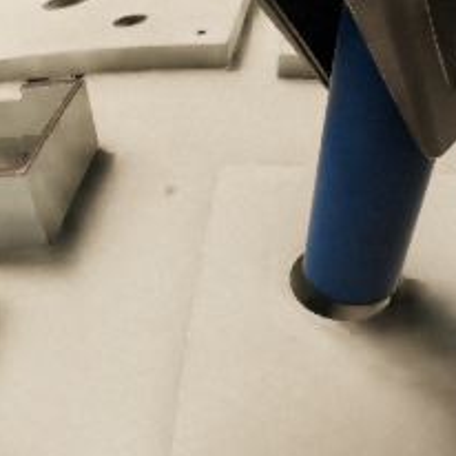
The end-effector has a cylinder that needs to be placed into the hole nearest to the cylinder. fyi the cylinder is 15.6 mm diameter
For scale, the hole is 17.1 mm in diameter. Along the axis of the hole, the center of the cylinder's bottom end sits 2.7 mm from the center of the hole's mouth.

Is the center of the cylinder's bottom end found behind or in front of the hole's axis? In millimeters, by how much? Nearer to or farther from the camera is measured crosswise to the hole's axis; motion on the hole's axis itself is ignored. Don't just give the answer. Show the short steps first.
Leading end at [350, 272], hole at [342, 278]
Gap along the axis ≈ 2.7 mm
Pushed straight in, it lands at [349, 284]
Its miss has a component of 4.2 px toward the viewer
Scale that way ≈ 4.51 px/mm
Offset = 4.2 / 4.51 = 0.9 mm
Answer: 0.9 mm in front
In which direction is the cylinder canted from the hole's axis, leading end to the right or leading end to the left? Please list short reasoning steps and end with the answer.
Leading end at [350, 272]
30 mm back along its center line: [388, 104]
If it were straight, that would be at [373, 110]
The difference has a component of 14.4 px to the right
At about 7.98 px/mm, that's 14.4 / 7.98 = 1.8 mm
Its top leans asin(1.8 / 30) = 3° that way, so its leading end points to the left
Answer: Left
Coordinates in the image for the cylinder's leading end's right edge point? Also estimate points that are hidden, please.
[398, 281]
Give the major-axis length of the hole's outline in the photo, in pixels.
104
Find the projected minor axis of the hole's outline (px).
77
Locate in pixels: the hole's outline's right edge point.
[393, 285]
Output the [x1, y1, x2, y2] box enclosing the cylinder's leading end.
[302, 241, 397, 308]
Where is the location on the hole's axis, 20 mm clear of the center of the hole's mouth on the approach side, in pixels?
[354, 183]
